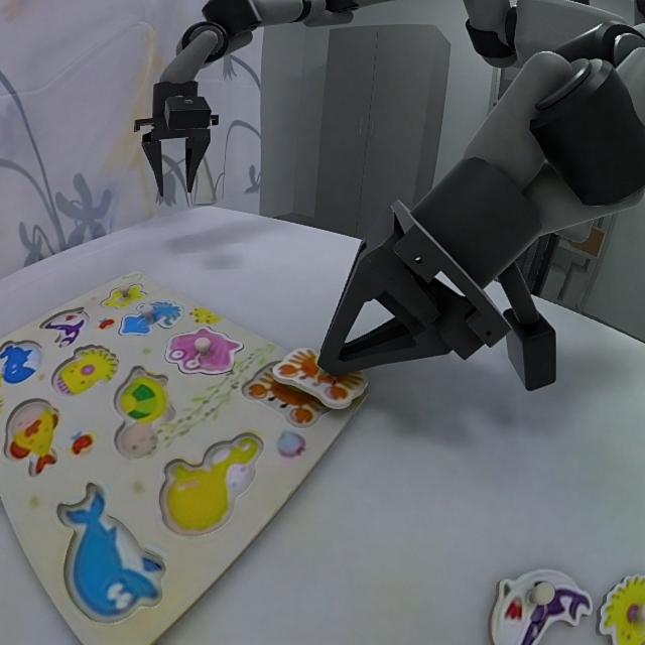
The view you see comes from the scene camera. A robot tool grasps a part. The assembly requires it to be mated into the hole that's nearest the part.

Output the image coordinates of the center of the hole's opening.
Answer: (289, 391)

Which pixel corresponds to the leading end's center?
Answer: (320, 377)

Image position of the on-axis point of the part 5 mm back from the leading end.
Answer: (321, 371)

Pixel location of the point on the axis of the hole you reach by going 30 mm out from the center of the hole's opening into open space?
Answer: (290, 355)

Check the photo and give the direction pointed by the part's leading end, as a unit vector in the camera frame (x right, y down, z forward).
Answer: [-0.12, 0.88, 0.46]

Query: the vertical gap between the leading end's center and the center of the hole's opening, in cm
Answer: 0.7

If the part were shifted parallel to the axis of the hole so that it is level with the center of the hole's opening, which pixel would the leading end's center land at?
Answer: (319, 385)

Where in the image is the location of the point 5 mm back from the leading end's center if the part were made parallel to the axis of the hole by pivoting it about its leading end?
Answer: (321, 371)

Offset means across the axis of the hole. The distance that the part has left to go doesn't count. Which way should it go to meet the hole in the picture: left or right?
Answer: Left

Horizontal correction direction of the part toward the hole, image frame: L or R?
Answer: L

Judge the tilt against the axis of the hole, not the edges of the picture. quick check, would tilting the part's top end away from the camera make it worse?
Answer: yes

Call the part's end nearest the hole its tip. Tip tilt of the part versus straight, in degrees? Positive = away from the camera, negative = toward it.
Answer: -5°

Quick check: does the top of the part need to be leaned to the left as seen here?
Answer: Yes.

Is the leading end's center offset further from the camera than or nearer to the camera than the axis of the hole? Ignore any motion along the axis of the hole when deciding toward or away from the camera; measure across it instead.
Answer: Further

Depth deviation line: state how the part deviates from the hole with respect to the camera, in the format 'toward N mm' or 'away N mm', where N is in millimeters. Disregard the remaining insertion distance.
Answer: away 8 mm
